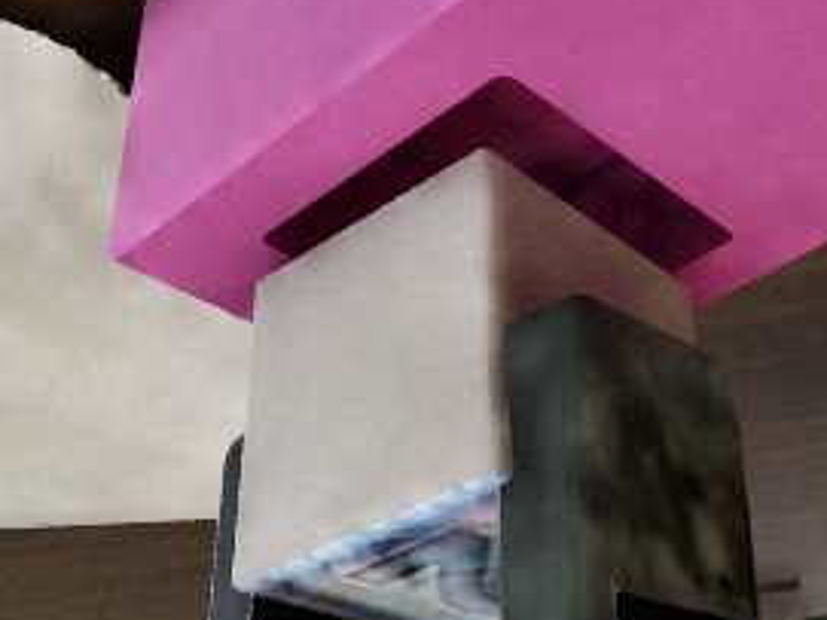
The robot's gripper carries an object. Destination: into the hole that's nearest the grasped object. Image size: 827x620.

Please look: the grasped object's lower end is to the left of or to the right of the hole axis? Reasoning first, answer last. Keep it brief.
Leading end at (477, 281), hole at (503, 238)
Gap along the axis ≈ 0.8 mm
Pushed straight in, it lands at (476, 274)
Its miss has a component of 28.4 px to the left
Scale that way ≈ 11.32 px/mm
Offset = 28.4 / 11.32 = 2.5 mm
Answer: Left
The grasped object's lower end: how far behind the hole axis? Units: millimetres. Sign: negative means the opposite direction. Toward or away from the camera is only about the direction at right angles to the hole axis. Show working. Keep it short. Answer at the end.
Leading end at (477, 281), hole at (503, 238)
Gap along the axis ≈ 0.8 mm
Pushed straight in, it lands at (476, 274)
Its miss has a component of 34.7 px away from the viewer
Scale that way ≈ 6.65 px/mm
Offset = 34.7 / 6.65 = 5.2 mm
Answer: 5.2
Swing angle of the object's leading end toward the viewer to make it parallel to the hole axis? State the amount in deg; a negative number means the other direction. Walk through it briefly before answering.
Leading end at (477, 281)
20 mm back along its center line: (488, 485)
If it were straight, that would be at (487, 484)
The difference has a component of 1.4 px away from the viewer
At about 5.51 px/mm, that's 1.4 / 5.51 = 0.3 mm
Its tail end leans asin(0.3 / 20) = 1° that way, so its leading end points toward the viewer
Answer: -1
